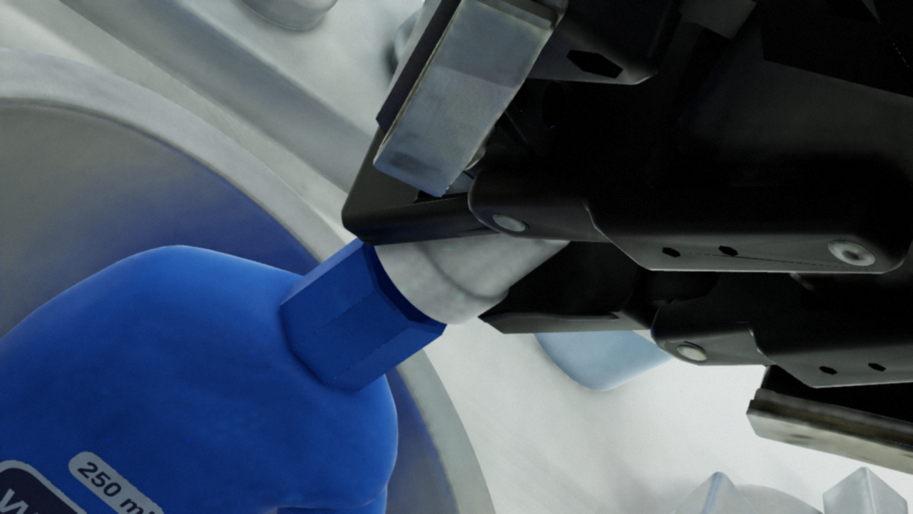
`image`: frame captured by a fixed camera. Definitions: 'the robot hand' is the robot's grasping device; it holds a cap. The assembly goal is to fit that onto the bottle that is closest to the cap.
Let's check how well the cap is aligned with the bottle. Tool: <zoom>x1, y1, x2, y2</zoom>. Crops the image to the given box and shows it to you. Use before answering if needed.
<zoom>270, 140, 540, 410</zoom>
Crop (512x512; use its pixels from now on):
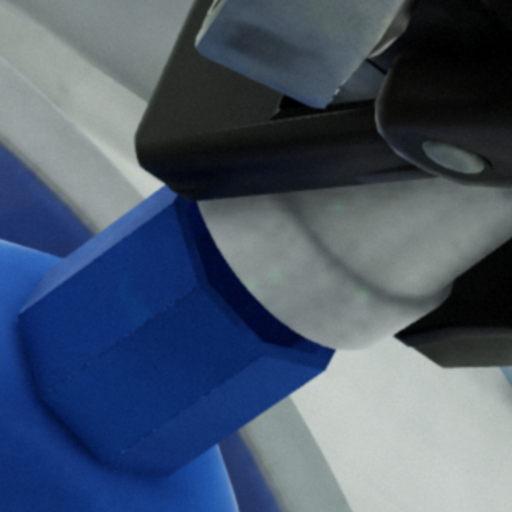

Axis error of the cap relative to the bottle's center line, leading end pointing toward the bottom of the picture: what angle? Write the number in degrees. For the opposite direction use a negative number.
-2

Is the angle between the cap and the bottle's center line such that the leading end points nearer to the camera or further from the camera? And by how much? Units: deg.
1° further

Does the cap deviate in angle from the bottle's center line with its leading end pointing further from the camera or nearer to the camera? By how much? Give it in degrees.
1° further

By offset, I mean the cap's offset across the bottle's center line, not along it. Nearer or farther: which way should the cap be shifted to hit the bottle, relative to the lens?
Nearer
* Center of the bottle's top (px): x=263, y=264
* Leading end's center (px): x=294, y=215
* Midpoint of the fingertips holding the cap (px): x=321, y=161
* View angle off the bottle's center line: 59°
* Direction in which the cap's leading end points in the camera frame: [-0.72, 0.47, 0.52]
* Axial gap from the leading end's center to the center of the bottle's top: 2.7 mm
